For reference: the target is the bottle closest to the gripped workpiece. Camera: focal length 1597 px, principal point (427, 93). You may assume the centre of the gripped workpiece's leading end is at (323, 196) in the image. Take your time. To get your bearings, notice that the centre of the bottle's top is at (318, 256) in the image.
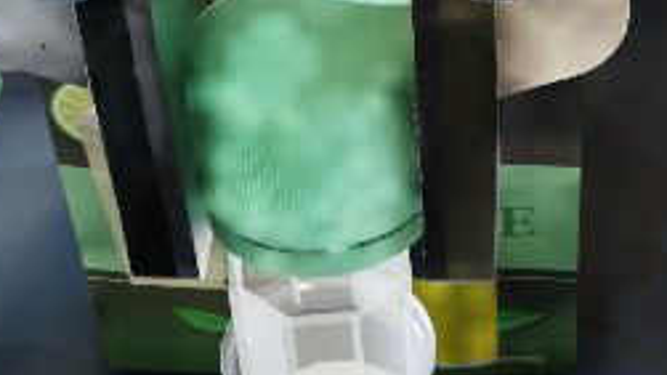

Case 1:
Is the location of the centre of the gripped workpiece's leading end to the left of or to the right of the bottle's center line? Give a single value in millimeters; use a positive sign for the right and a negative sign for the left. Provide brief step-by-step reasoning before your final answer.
Lower end at (323, 196), bottle at (318, 256)
Gap along the axis ≈ 6.1 mm
Pushed straight on, it lands at (327, 237)
Its miss has a component of 10.7 px to the right
Scale that way ≈ 9.29 px/mm
Offset = 10.7 / 9.29 = 1.2 mm
Answer: 1.2

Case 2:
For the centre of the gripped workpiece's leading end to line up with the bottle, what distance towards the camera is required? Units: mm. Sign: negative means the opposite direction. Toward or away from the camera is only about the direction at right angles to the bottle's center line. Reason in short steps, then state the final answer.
Lower end at (323, 196), bottle at (318, 256)
Gap along the axis ≈ 6.1 mm
Pushed straight on, it lands at (327, 237)
Its miss has a component of 18.7 px further from the camera
Scale that way ≈ 6.65 px/mm
Offset = 18.7 / 6.65 = 2.8 mm
Answer: 2.8

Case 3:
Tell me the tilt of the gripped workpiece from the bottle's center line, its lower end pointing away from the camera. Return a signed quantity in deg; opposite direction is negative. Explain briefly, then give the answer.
Lower end at (323, 196)
20 mm back along its center line: (308, 43)
If it were straight, that would be at (308, 49)
The difference has a component of 6.6 px further from the camera
At about 6.33 px/mm, that's 6.6 / 6.33 = 1.0 mm
Its back end leans asin(1.0 / 20) = 3° that way, so its lower end points nearer to the camera
Answer: -3
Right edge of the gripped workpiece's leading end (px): (440, 183)
